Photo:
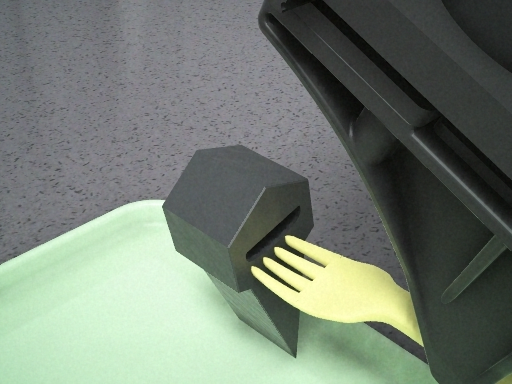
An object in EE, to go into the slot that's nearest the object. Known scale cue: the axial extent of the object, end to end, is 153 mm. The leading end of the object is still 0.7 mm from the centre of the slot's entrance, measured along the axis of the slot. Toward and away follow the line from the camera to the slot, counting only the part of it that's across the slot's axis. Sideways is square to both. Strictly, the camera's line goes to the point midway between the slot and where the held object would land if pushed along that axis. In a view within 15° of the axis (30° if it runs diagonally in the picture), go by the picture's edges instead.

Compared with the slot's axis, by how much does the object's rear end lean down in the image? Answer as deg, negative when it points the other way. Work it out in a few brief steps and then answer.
Leading end at [269, 254]
50 mm back along its center line: [384, 323]
If it were straight, that would be at [383, 323]
The difference has a component of 0.5 px up in the image
At about 3.15 px/mm, that's 0.5 / 3.15 = 0.2 mm
Its rear end leans asin(0.2 / 50) = 0° that way
Final answer: 0

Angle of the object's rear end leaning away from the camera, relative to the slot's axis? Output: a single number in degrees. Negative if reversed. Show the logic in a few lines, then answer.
If it were straight, the object would be seen about 58° from end-on
It's seen about 59° from end-on
Its rear end leans 59 - 58 = 1° farther from the camera, so its leading end points closer to the camera
Final answer: +1

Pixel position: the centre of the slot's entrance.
[274, 236]

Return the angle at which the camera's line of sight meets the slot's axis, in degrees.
58 degrees

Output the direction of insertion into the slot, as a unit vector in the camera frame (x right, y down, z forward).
[-0.72, -0.40, 0.57]

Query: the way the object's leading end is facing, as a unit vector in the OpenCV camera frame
[-0.72, -0.40, 0.57]

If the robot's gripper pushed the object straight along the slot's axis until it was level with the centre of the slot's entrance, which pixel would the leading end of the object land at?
[268, 253]

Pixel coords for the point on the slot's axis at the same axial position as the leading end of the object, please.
[275, 237]

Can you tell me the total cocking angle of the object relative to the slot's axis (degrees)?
0 degrees
